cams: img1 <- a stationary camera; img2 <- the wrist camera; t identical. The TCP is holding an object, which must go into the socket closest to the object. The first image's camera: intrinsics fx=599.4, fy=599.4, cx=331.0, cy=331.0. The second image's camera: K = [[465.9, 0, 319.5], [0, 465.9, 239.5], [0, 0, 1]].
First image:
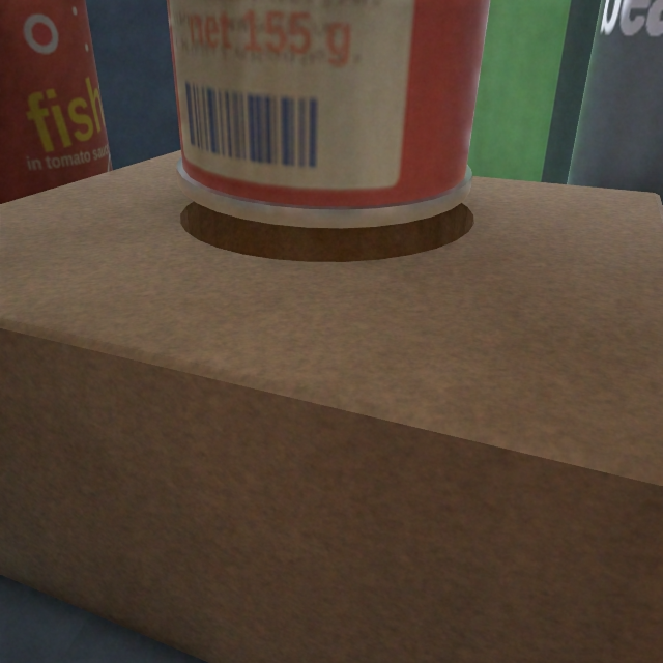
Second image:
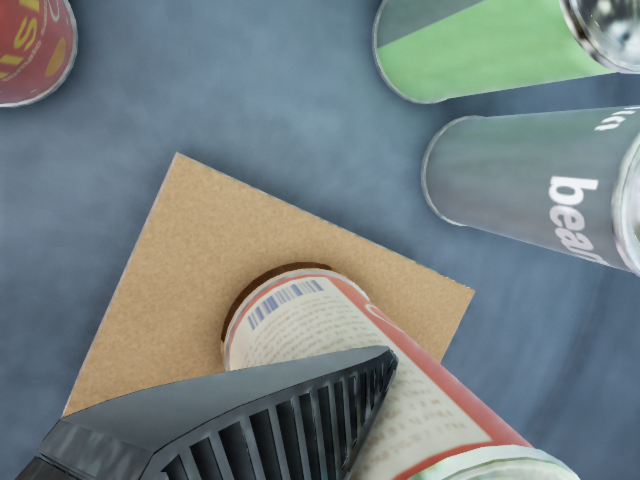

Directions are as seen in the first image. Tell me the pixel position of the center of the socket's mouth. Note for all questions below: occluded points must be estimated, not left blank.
(327, 210)

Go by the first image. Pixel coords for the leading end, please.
(324, 177)

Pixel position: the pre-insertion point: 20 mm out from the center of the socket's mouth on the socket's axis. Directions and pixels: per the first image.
(327, 92)

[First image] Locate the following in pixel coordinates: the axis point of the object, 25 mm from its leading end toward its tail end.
(328, 19)

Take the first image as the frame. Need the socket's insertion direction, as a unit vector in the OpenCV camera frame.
[-0.01, 0.89, 0.46]

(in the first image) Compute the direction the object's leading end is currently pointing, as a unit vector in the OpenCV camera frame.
[-0.03, 0.86, 0.51]

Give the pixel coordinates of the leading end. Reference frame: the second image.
(303, 343)

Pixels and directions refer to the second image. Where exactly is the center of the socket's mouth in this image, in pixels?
(300, 337)

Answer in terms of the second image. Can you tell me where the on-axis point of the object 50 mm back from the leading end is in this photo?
(366, 443)

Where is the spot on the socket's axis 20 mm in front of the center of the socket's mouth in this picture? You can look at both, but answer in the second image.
(317, 364)

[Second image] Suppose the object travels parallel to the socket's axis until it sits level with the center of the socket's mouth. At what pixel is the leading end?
(298, 336)

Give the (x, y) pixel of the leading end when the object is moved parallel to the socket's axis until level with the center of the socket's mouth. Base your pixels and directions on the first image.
(324, 209)

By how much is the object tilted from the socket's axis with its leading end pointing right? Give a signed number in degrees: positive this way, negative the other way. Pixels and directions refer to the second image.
-1

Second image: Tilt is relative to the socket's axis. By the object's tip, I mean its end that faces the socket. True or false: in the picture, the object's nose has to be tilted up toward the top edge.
False

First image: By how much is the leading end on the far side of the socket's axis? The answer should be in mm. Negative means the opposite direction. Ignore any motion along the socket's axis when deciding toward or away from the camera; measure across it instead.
0.6

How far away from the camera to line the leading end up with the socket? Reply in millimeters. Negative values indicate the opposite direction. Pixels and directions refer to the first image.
-0.6
